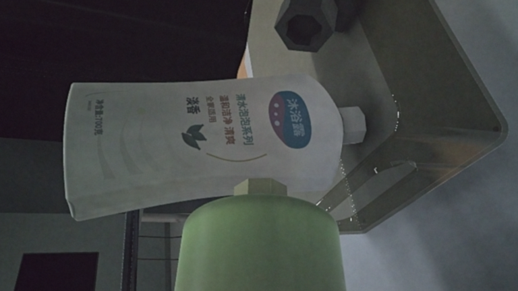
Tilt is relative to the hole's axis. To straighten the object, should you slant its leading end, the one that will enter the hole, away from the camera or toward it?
toward
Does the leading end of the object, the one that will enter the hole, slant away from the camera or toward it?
away
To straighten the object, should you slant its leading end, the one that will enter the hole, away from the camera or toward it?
toward
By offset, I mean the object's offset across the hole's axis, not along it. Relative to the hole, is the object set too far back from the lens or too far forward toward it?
Too far forward toward the lens, 7.5 mm.
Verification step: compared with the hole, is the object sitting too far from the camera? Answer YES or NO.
NO
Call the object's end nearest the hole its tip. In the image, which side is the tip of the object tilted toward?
Left
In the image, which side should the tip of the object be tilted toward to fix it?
Right
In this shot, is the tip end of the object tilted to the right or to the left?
It's tilted to the left.
